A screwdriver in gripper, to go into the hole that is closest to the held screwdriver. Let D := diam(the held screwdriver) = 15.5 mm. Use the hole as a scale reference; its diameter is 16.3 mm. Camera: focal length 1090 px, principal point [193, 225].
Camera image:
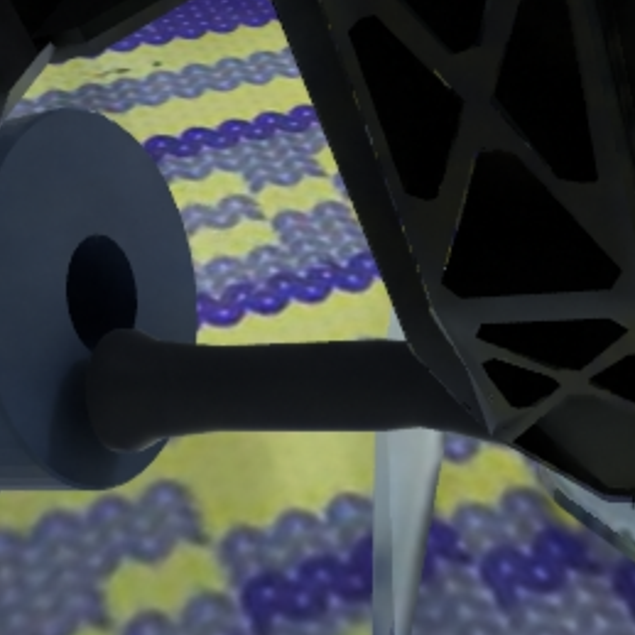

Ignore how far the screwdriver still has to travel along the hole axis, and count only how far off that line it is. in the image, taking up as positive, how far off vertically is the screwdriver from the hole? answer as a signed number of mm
-13 mm

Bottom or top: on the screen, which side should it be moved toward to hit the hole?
top

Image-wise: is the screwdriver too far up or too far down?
Too far down

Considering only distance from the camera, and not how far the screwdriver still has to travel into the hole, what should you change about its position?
Move it farther from the camera

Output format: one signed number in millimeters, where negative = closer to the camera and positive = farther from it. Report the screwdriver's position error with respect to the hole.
-3

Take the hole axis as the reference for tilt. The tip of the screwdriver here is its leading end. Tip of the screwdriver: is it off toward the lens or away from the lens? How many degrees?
Toward the lens, 2°

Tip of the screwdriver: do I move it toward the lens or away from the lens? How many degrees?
Away from the lens, 2°

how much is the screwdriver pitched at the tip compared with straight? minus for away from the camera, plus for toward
+2°
